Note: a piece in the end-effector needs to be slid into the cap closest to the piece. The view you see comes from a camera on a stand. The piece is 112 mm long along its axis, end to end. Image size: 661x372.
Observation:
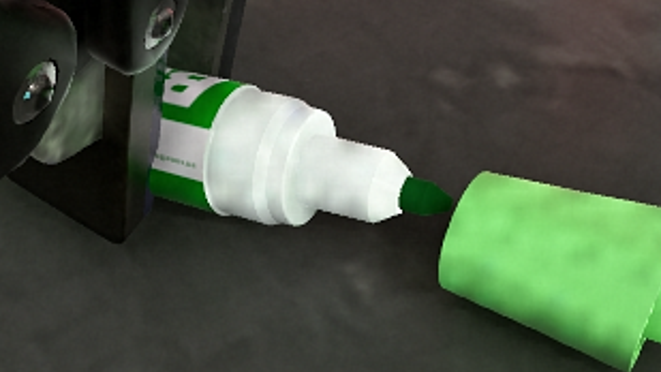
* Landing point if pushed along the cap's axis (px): (467, 210)
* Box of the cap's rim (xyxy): [440, 177, 489, 282]
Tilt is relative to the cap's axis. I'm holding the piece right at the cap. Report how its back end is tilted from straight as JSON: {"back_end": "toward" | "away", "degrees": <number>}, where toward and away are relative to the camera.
{"back_end": "toward", "degrees": 4}
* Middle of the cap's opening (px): (465, 230)
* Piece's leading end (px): (451, 204)
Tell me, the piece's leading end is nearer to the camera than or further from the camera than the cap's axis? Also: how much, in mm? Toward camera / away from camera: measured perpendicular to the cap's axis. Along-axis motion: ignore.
2.5 mm nearer
